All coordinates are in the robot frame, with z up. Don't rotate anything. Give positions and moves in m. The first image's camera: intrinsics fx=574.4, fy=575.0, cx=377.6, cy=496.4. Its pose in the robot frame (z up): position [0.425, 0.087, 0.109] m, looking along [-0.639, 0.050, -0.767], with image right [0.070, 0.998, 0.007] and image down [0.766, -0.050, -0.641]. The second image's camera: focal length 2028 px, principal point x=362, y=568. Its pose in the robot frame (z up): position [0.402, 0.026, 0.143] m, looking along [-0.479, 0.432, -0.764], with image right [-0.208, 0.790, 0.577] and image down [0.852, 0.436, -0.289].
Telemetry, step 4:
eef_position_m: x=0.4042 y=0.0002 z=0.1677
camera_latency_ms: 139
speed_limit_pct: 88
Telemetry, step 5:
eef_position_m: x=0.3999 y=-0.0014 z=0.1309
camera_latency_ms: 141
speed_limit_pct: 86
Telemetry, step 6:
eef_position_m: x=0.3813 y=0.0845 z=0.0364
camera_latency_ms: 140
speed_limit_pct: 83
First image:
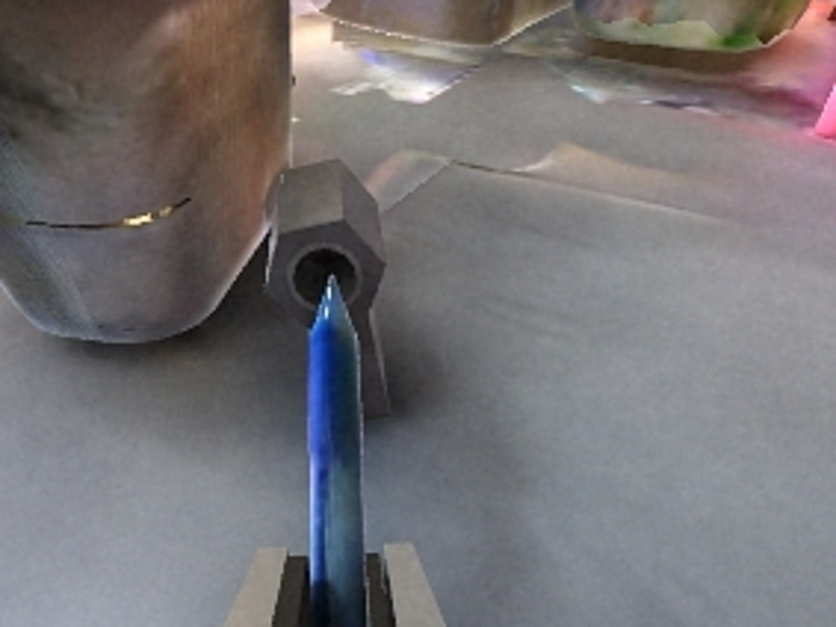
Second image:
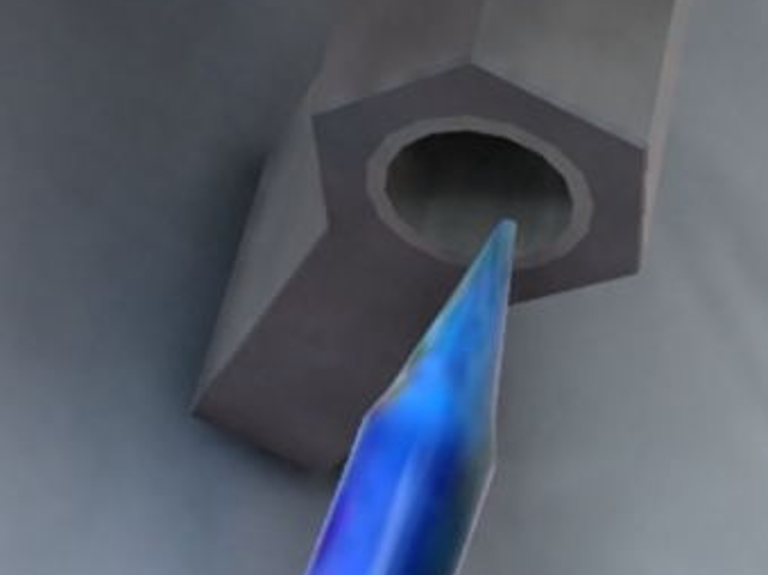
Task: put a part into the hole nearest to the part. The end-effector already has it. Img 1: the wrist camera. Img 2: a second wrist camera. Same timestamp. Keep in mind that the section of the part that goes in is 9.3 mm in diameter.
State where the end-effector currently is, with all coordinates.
x=0.3813 y=0.0845 z=0.0364
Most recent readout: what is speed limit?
83%
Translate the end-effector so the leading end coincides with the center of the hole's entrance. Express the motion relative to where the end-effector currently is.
x=-0.0027 y=-0.0016 z=-0.0023
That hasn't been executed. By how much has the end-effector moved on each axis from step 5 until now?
x=-0.0186 y=0.0859 z=-0.0945
